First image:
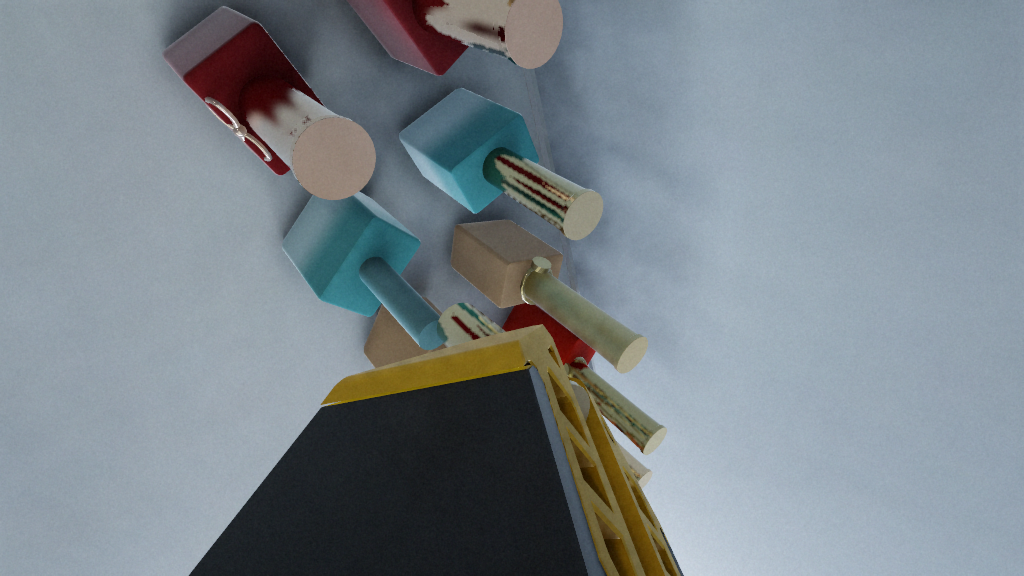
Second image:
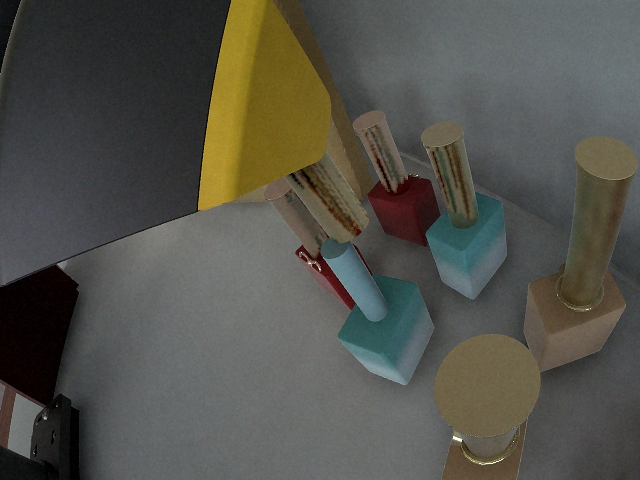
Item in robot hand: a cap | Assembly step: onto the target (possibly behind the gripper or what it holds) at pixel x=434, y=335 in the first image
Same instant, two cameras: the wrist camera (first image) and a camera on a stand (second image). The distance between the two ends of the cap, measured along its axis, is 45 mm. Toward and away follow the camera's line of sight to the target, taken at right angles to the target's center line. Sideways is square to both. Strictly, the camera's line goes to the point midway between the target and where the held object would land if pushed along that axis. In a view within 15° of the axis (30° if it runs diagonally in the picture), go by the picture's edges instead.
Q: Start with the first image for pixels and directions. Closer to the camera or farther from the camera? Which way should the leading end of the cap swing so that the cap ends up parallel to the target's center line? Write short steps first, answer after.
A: Leading end at [458, 324]
10 mm back along its center line: [476, 341]
If it were straight, that would be at [480, 345]
The difference has a component of 5.3 px closer to the camera
At about 2.51 px/mm, that's 5.3 / 2.51 = 2.1 mm
Its back end leans asin(2.1 / 10) = 12° that way, so its leading end points farther from the camera
=> Closer

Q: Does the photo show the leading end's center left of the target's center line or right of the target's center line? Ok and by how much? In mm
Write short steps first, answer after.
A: Leading end at [458, 324], target at [434, 335]
Gap along the axis ≈ 2.1 mm
Pushed straight on, it lands at [454, 320]
Its miss has a component of 24.6 px right
Scale that way ≈ 3.84 px/mm
Offset = 24.6 / 3.84 = 6.4 mm
=> 6.4 mm right
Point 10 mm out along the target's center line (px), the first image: [454, 356]
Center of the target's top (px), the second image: [334, 246]
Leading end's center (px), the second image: [350, 227]
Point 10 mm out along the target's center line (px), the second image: [319, 222]
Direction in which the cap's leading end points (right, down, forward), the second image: [0.54, 0.71, 0.46]
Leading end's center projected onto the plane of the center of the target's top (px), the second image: [352, 232]
